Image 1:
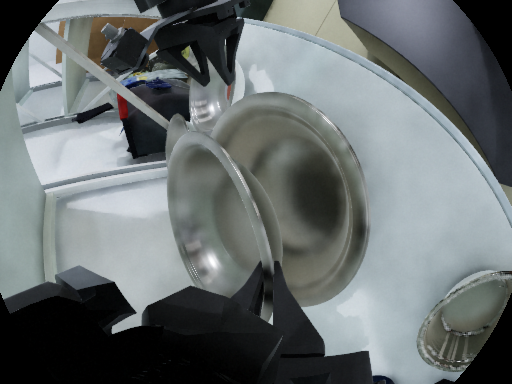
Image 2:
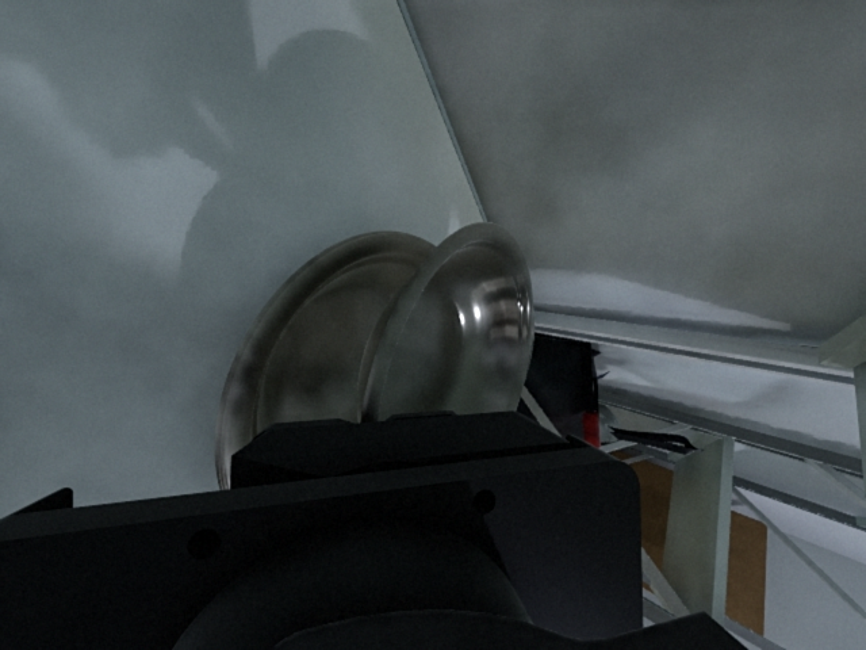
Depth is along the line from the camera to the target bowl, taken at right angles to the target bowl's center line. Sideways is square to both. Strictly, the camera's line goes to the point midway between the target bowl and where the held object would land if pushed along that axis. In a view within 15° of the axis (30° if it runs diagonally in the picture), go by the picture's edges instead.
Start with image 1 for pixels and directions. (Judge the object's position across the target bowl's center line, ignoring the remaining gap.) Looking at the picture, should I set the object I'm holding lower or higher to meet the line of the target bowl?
higher
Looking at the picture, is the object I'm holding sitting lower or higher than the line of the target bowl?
lower
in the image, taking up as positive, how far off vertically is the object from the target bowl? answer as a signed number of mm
-11.8 mm
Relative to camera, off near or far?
Far
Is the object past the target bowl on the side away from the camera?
Yes
